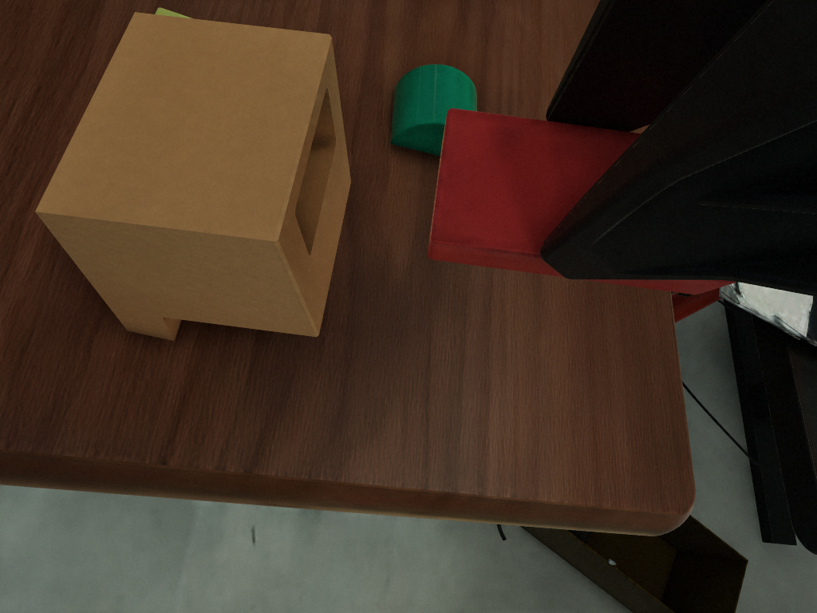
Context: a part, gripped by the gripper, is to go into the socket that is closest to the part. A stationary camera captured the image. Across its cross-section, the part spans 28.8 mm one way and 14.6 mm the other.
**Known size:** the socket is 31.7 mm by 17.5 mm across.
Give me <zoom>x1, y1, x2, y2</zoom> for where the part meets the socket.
<zoom>190, 0, 640, 450</zoom>
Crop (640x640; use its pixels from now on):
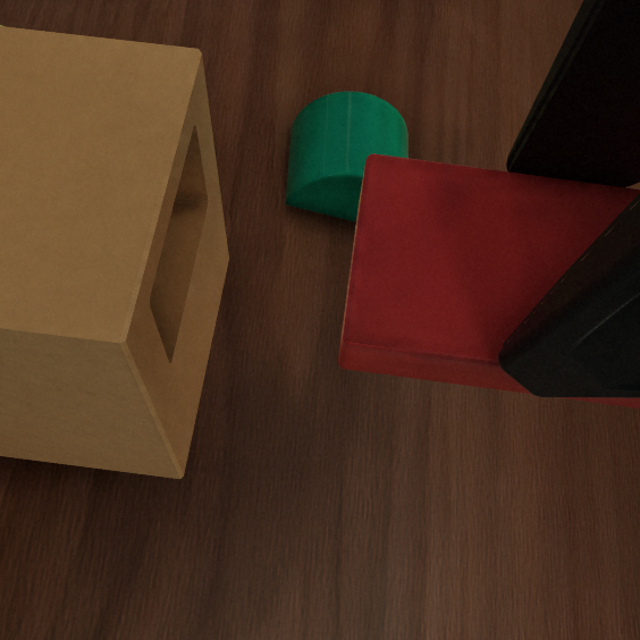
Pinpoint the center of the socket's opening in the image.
[182, 245]
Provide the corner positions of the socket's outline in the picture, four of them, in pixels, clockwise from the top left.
[195, 119], [208, 202], [170, 367], [148, 302]
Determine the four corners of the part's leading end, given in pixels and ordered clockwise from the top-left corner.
[366, 148], [342, 342], [335, 370], [356, 199]
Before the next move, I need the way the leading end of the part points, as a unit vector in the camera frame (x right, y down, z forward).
[-0.99, -0.13, -0.01]
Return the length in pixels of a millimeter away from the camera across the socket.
1.6
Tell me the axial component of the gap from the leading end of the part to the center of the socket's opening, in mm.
25.0
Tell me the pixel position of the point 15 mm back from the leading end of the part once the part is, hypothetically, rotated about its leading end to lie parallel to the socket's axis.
[451, 276]
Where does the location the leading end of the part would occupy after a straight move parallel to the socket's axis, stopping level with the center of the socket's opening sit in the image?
[183, 244]
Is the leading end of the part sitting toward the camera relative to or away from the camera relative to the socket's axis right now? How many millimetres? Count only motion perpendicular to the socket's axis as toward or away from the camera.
0.5 mm away
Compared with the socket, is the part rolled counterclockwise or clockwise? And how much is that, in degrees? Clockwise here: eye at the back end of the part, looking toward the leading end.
13° counterclockwise
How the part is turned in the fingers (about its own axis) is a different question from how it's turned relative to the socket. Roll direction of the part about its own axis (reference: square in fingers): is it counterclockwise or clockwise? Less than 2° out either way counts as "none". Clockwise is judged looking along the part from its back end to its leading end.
counterclockwise
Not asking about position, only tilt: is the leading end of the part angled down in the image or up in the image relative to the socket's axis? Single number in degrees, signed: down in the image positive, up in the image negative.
-1
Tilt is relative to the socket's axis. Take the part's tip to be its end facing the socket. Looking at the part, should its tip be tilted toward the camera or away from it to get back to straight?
away
